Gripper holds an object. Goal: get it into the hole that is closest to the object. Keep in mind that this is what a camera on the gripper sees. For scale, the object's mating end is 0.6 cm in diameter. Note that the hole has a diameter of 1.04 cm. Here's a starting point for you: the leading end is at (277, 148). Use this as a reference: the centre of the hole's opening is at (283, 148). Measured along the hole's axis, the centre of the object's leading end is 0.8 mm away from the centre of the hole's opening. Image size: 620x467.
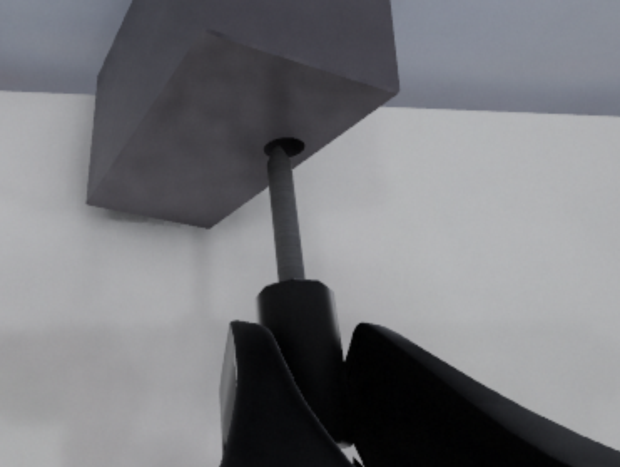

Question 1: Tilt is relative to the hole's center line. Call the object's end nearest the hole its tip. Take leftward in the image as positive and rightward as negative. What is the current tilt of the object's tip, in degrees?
4°
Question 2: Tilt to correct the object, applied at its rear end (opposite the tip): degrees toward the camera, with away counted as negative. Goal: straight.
-6°
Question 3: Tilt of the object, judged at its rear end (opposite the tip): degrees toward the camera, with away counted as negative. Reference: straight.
6°
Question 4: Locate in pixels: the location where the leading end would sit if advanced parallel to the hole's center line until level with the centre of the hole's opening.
(277, 145)
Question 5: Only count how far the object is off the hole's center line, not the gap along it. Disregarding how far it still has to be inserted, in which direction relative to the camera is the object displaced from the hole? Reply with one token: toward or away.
toward
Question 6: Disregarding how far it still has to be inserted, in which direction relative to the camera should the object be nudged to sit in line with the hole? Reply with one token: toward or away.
away
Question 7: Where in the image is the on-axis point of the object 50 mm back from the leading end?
(297, 333)
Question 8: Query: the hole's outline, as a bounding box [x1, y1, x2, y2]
[263, 137, 304, 158]
